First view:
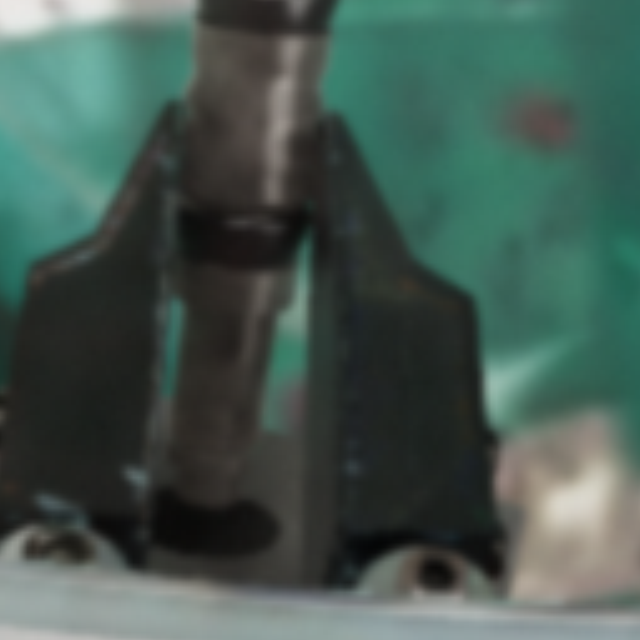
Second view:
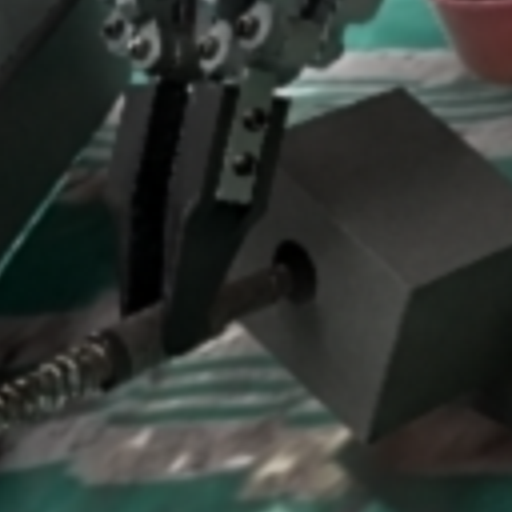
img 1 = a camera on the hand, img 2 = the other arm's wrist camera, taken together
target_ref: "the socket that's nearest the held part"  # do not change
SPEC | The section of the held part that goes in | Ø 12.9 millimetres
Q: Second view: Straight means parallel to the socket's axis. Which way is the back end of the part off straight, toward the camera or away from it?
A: Toward the camera, by 1.6°.

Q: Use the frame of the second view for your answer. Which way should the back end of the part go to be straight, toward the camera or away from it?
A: Away from the camera, by 1.6°.

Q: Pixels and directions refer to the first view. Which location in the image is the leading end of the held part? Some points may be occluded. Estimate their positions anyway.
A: (207, 493)

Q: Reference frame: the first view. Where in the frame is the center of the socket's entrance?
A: (199, 520)

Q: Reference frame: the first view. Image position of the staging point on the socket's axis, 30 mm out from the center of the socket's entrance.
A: (237, 257)

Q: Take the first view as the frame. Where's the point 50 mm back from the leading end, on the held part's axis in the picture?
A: (262, 36)

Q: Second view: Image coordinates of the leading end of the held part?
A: (283, 278)

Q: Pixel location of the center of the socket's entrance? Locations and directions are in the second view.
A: (294, 273)

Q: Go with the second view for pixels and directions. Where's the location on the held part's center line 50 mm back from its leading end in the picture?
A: (119, 353)

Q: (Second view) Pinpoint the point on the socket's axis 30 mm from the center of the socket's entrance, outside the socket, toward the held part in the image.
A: (197, 318)

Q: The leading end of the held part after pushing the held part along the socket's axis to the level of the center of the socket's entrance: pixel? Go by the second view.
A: (294, 274)

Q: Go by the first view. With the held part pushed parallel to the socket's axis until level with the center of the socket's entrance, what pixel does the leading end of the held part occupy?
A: (203, 520)
